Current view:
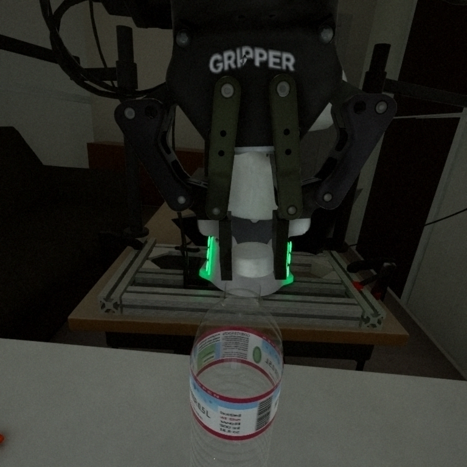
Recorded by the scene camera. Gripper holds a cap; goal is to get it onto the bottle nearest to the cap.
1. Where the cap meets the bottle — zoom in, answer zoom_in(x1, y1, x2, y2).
zoom_in(200, 220, 300, 320)
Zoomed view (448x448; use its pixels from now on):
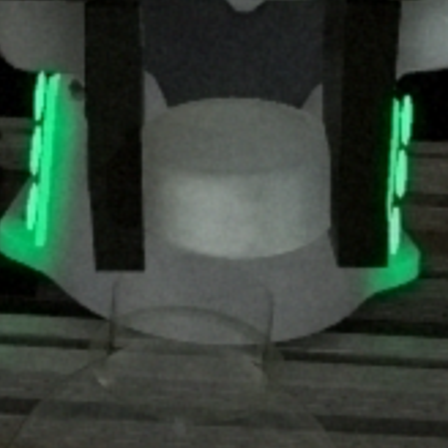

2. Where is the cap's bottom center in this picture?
[234, 208]

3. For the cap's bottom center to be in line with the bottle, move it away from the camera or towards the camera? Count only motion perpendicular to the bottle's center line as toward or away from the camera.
Towards

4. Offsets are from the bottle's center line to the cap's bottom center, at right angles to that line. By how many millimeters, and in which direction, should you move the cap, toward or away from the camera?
8 mm toward the camera

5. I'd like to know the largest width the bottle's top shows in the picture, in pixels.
162

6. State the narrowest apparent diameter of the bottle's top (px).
83

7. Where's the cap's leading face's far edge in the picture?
[237, 163]

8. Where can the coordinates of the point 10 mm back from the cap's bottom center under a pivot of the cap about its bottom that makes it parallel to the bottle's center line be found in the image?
[241, 143]

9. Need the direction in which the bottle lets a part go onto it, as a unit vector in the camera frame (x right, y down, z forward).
[-0.08, 0.93, 0.35]

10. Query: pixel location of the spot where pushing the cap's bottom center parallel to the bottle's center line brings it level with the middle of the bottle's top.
[227, 270]

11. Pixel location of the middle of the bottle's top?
[193, 295]

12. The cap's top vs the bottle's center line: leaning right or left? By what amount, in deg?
5.3° left

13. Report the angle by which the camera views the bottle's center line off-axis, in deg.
59.4

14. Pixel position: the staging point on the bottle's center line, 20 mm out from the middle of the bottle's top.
[207, 163]

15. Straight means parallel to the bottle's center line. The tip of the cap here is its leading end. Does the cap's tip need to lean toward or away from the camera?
It needs to lean toward the camera.

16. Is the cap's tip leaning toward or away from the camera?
It's leaning away from the camera.

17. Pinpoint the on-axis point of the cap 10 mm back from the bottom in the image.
[234, 144]

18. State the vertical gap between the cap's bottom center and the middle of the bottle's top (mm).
10
